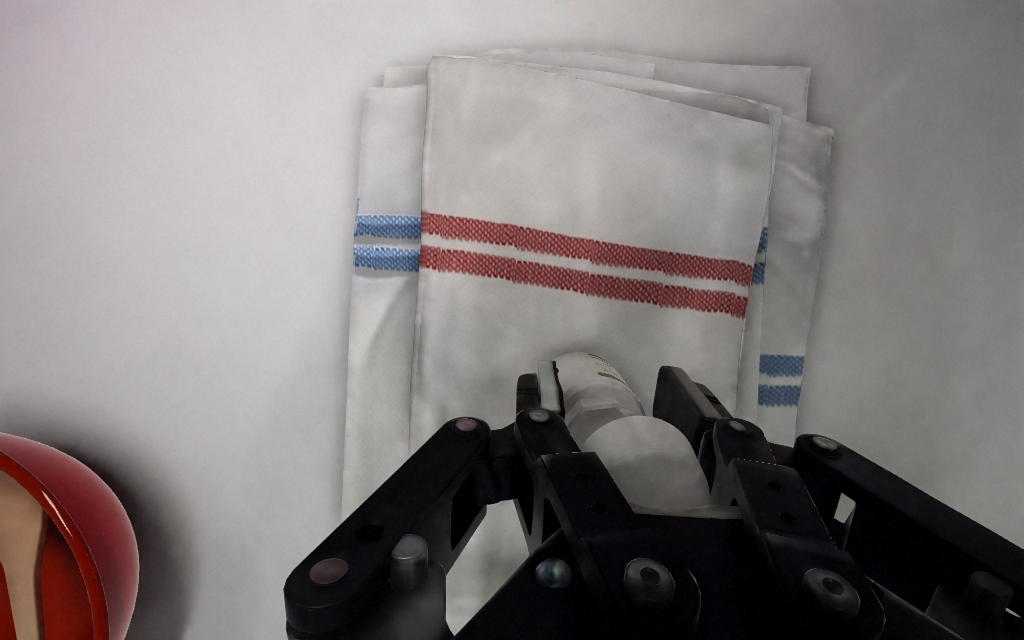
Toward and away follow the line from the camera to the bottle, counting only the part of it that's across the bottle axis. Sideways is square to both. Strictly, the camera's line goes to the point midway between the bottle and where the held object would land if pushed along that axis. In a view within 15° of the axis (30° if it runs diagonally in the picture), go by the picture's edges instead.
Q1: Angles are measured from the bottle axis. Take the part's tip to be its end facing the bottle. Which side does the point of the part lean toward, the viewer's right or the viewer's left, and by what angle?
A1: The viewer's right, 4°
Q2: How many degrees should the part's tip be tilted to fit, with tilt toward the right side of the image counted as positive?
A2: -4°
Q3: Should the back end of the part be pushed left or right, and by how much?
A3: Right, 4°
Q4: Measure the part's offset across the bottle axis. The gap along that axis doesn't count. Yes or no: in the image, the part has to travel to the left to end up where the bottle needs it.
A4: Yes
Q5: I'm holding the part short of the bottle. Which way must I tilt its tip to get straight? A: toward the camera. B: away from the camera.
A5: B
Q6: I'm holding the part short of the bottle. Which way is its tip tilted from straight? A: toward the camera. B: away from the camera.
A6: A
